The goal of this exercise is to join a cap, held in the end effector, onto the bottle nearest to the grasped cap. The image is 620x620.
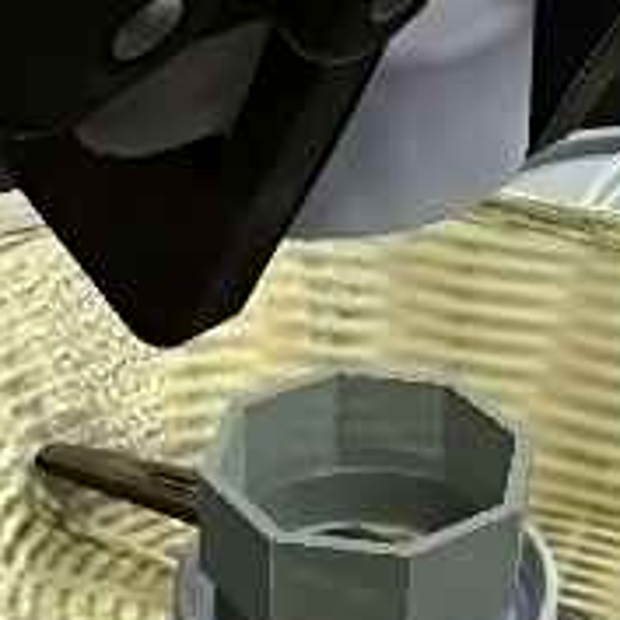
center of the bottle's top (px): [369, 452]
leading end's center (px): [310, 134]
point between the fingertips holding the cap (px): [296, 153]
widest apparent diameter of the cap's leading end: 441 px
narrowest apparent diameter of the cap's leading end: 196 px
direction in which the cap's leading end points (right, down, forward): [-0.06, 0.86, 0.51]
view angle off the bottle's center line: 54.6°
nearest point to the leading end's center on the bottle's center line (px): [375, 150]
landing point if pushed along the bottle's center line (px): [309, 434]
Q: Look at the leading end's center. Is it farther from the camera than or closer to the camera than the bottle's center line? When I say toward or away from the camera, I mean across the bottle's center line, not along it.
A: farther
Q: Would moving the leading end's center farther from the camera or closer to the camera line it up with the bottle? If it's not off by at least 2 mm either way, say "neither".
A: closer
